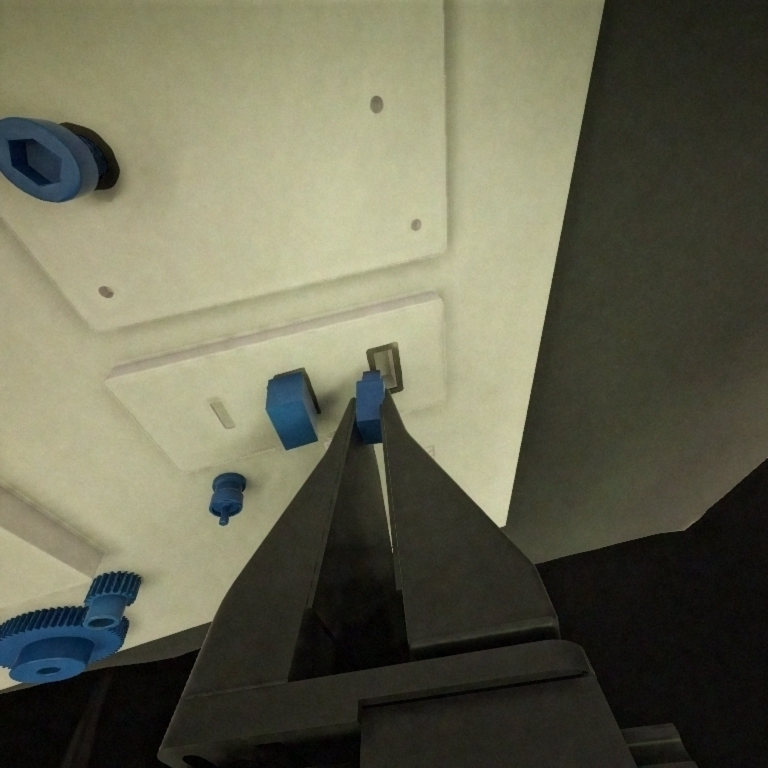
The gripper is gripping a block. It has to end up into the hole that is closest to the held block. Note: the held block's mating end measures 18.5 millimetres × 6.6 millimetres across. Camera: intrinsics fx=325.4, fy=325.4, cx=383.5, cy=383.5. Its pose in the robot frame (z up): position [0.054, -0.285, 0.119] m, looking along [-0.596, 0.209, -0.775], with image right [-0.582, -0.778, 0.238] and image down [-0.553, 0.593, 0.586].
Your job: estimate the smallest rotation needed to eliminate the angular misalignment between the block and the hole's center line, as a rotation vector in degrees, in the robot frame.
[6, -15, 0]
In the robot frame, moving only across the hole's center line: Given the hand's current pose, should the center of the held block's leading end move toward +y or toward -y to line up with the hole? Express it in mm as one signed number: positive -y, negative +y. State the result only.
7.5
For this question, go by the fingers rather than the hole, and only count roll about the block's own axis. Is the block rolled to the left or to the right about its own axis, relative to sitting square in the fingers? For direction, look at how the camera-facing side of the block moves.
Right
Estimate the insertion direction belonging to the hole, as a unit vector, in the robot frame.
[0.00, 0.00, -1.00]
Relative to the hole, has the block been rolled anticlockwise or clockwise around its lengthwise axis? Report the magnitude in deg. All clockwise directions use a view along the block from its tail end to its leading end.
1° clockwise
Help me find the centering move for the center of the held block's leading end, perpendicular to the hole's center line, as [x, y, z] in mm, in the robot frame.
[0.6, -7.5, 0.0]
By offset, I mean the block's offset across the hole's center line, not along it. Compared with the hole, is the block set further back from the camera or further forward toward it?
Further back
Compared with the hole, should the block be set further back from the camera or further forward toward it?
Further forward
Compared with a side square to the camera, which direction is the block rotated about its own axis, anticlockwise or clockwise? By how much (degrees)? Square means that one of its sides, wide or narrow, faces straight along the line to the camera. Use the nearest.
12° anticlockwise
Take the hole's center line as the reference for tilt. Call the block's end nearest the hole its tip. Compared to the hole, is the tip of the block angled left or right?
Right.
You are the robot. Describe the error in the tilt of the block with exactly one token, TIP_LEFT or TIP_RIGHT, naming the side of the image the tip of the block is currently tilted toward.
TIP_RIGHT
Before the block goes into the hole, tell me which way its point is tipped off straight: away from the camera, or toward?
Away
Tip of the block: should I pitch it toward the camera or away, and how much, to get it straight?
Toward, 12°
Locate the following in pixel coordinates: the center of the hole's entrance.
(386, 371)
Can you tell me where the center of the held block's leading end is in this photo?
(375, 391)
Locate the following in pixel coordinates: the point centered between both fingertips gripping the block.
(375, 406)
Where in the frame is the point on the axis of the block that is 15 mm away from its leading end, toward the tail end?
(374, 413)
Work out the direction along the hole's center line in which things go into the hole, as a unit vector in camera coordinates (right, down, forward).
[-0.24, -0.59, 0.77]
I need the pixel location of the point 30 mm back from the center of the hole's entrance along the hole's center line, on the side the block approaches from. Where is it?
(408, 422)
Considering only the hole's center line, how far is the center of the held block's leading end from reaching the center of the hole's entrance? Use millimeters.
5.3 mm
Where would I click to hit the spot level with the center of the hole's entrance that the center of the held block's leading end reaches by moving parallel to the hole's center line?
(372, 383)
